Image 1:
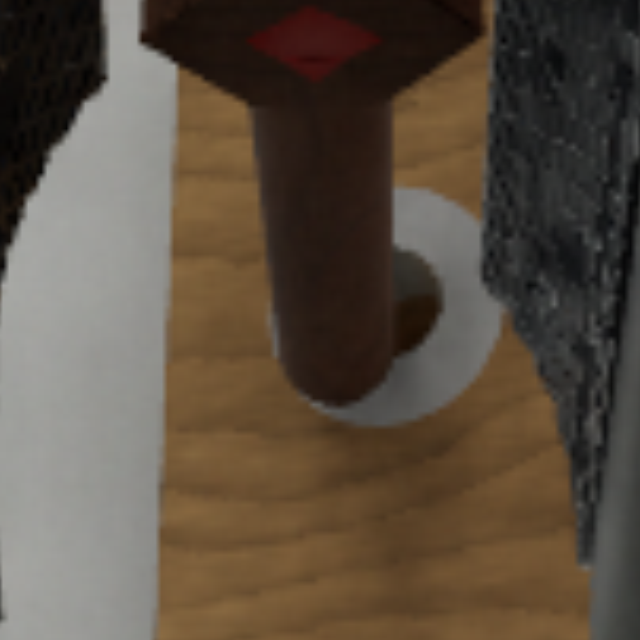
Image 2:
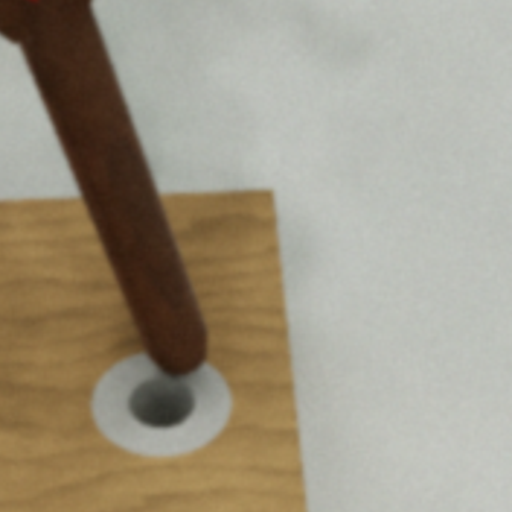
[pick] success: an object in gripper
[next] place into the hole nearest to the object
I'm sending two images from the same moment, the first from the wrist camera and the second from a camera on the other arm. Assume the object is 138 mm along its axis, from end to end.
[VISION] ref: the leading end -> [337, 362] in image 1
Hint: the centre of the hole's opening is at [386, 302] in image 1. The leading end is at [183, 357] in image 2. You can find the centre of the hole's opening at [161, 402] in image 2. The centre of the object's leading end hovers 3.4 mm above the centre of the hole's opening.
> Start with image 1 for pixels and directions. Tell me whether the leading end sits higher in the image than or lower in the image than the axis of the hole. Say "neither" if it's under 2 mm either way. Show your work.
Leading end at [337, 362], hole at [386, 302]
Gap along the axis ≈ 3.4 mm
Pushed straight in, it lands at [347, 374]
Its miss has a component of 67.6 px down in the image
Scale that way ≈ 10.08 px/mm
Offset = 67.6 / 10.08 = 6.7 mm
Answer: lower
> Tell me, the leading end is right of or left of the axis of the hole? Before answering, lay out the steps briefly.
Leading end at [337, 362], hole at [386, 302]
Gap along the axis ≈ 3.4 mm
Pushed straight in, it lands at [347, 374]
Its miss has a component of 40.0 px left
Scale that way ≈ 9.93 px/mm
Offset = 40.0 / 9.93 = 4.0 mm
Answer: left
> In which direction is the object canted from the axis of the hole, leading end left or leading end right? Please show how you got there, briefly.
Leading end at [337, 362]
50 mm back along its center line: [322, 129]
If it were straight, that would be at [157, 138]
The difference has a component of 159.5 px right
At about 12.2 px/mm, that's 159.5 / 12.2 = 13.1 mm
Its tail end leans asin(13.1 / 50) = 15° that way, so its leading end points left
Answer: left
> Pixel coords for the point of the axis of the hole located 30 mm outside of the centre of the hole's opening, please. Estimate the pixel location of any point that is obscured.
[295, 176]
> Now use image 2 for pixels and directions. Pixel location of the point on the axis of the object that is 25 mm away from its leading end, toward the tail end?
[138, 241]
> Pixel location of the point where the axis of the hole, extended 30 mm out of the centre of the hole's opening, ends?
[155, 259]
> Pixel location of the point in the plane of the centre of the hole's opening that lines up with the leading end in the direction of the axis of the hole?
[183, 372]
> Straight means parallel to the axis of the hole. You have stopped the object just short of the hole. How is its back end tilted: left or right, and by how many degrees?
Left, 15°
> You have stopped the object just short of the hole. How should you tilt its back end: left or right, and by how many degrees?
Right, 15°
